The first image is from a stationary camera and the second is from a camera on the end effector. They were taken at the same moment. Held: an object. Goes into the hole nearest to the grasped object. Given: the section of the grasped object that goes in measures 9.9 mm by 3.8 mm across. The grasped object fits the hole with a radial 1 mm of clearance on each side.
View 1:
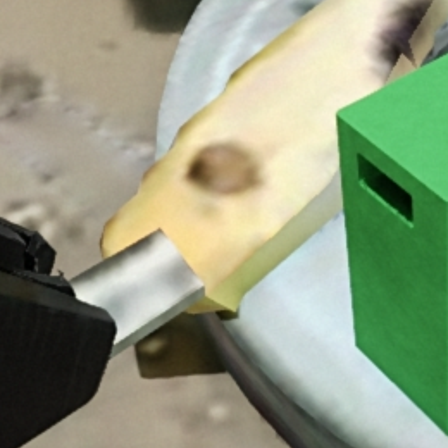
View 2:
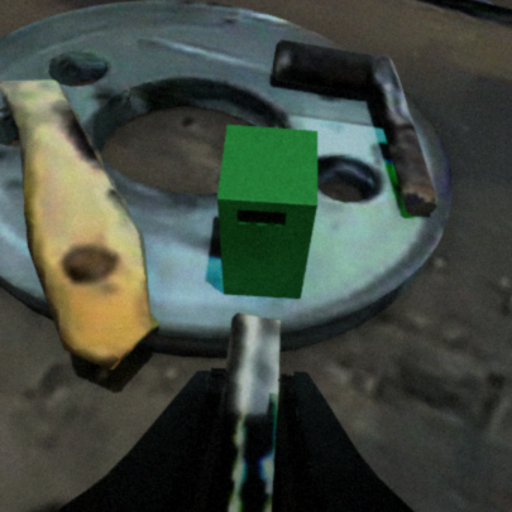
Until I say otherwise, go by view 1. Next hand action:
Swing the object's rear end 4° toward the top of the picture and 4° toward the viewer, pivoting on its leading end. Roll it 20° anticlockwise, as seen from its rear end. Move the object 4.0 mm toward the bottom of the picture and 5.0 mm away from the viewer. Then push it straight in.
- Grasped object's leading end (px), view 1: (183, 261)
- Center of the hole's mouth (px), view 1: (384, 189)
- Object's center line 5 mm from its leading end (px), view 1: (148, 283)
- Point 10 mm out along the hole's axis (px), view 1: (322, 223)
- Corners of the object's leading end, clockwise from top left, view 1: (160, 225), (204, 283), (205, 297), (162, 239)
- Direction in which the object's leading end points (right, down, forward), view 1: [0.82, -0.53, 0.21]
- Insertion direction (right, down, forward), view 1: [0.84, -0.46, 0.29]
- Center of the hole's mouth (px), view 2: (261, 218)
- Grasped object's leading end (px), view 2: (256, 319)
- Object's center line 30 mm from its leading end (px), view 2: (244, 479)
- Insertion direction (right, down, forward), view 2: [0.03, -0.82, 0.57]
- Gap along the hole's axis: 30.3 mm
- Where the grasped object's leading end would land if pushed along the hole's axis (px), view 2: (264, 202)
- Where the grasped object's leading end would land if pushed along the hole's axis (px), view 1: (385, 154)
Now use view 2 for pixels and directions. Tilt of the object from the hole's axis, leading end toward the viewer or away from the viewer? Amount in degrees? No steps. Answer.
Toward, 6°
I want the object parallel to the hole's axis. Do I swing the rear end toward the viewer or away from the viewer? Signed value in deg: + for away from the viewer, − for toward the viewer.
-6
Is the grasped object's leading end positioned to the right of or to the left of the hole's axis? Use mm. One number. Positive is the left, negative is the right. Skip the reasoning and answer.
-0.5
